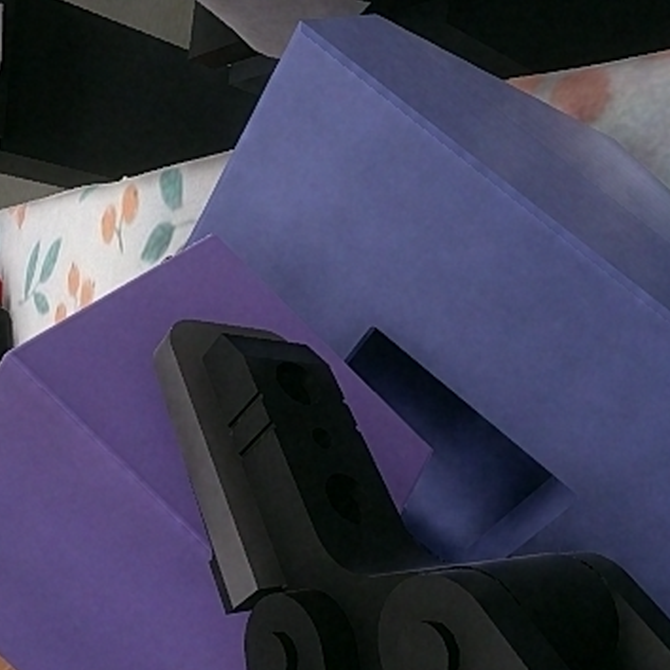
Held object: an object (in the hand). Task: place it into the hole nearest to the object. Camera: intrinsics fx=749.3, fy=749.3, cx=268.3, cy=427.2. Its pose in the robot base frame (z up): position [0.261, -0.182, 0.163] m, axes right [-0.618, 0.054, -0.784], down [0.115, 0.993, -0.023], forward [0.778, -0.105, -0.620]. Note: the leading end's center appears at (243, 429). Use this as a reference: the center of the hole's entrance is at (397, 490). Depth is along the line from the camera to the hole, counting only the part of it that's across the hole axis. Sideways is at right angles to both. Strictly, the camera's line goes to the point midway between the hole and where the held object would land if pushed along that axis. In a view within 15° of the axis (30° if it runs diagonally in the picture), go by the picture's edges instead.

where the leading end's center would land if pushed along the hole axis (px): (300, 373)
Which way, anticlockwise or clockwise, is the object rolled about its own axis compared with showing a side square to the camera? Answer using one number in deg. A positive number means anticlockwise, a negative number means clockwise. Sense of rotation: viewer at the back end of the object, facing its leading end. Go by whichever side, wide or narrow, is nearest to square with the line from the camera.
0
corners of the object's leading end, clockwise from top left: (213, 230), (441, 451), (266, 584), (86, 411)
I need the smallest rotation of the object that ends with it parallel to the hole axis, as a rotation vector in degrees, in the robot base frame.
[1, 1, 0]
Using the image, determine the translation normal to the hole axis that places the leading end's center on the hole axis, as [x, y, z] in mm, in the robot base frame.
[-8.2, 25.5, -18.6]
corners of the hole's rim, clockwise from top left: (371, 324), (585, 498), (419, 625), (248, 481)
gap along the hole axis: 25.9 mm
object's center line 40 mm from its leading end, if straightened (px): (113, 556)
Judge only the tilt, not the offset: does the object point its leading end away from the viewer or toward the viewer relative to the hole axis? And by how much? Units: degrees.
0 deg
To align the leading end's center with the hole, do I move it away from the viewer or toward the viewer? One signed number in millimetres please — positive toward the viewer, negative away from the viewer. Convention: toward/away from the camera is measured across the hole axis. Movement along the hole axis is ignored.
-8.5
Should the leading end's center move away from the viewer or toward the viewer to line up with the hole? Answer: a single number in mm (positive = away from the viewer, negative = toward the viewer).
8.5
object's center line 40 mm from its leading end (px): (117, 559)
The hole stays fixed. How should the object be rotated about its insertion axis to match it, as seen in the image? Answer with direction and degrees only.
counterclockwise 6 degrees
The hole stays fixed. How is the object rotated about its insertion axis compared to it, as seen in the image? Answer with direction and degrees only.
clockwise 6 degrees
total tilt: 1 deg
